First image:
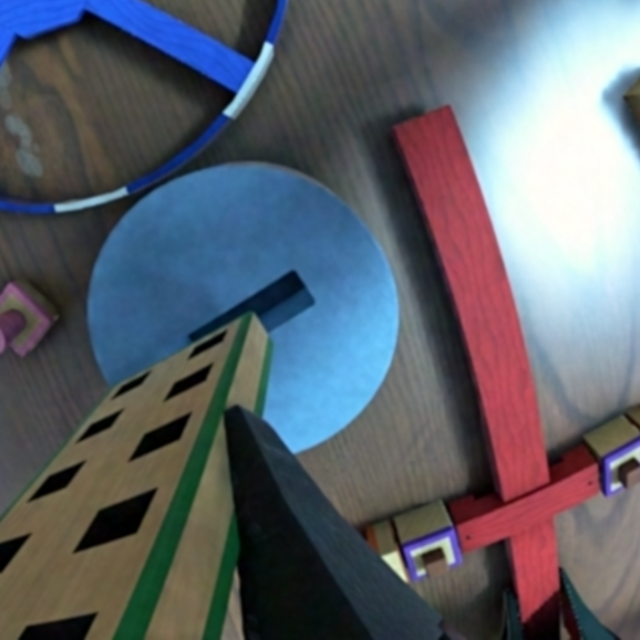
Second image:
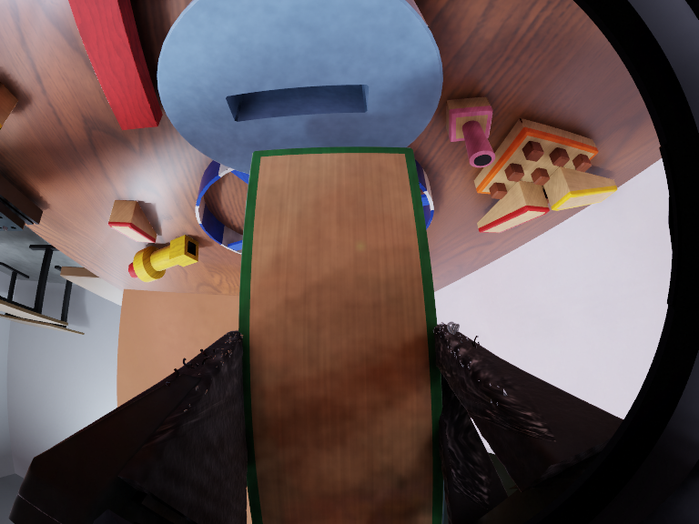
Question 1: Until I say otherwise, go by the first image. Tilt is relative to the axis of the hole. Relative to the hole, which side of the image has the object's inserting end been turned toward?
Right
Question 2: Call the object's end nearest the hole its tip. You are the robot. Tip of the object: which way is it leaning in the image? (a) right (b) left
a
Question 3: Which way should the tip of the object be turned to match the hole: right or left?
Left
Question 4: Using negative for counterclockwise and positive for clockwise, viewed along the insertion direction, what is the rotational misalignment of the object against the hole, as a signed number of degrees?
+2°
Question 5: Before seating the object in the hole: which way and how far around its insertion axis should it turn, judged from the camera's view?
counterclockwise 2°
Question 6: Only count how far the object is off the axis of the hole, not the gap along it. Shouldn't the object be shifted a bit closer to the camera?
Yes
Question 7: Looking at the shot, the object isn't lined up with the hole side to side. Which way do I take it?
Right
